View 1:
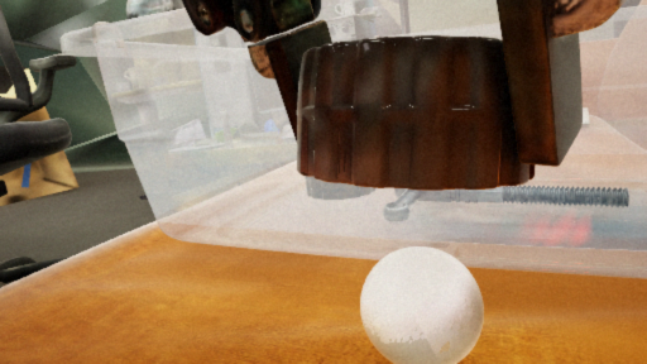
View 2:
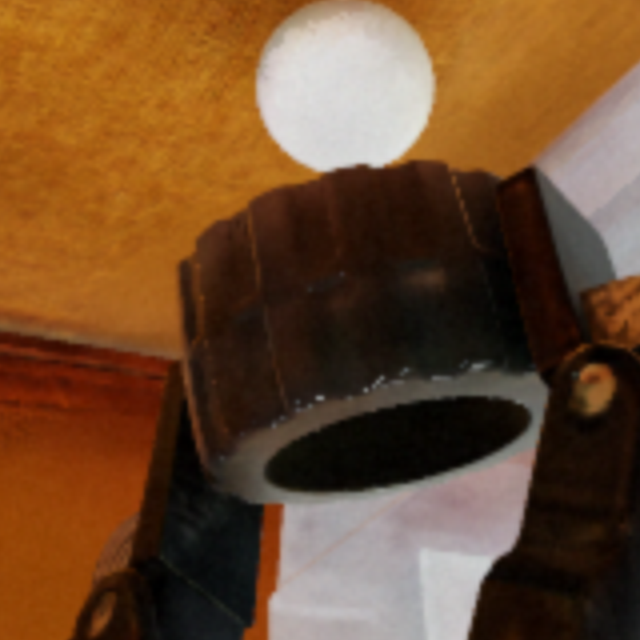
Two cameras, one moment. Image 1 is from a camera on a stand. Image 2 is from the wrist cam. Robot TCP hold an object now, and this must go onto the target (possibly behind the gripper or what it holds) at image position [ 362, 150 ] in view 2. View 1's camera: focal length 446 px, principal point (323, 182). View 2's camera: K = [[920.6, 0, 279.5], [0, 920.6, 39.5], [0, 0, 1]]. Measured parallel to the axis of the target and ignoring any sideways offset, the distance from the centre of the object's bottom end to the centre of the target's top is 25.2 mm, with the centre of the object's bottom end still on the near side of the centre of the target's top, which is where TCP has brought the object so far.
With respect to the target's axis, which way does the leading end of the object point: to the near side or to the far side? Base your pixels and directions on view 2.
Near side
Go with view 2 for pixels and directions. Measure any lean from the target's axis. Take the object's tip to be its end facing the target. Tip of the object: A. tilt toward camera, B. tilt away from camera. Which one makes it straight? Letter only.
B
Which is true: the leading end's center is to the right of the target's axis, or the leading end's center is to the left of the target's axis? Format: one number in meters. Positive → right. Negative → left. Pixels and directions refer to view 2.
-0.0065
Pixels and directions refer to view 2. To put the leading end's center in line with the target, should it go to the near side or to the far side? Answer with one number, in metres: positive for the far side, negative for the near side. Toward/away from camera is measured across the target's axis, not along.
+0.0032
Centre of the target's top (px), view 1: (415, 251)
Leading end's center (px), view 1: (409, 172)
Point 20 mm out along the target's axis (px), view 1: (409, 185)
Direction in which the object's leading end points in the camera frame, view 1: [-0.01, 0.99, 0.15]
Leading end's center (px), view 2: (353, 257)
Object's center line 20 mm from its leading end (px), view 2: (380, 372)
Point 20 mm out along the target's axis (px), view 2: (385, 234)
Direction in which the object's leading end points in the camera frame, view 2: [-0.16, -0.75, 0.64]
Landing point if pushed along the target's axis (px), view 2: (326, 147)
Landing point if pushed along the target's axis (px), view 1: (417, 260)
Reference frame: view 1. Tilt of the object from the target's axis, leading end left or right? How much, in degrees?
7° left
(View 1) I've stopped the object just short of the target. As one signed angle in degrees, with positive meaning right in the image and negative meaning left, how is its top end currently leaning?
7°
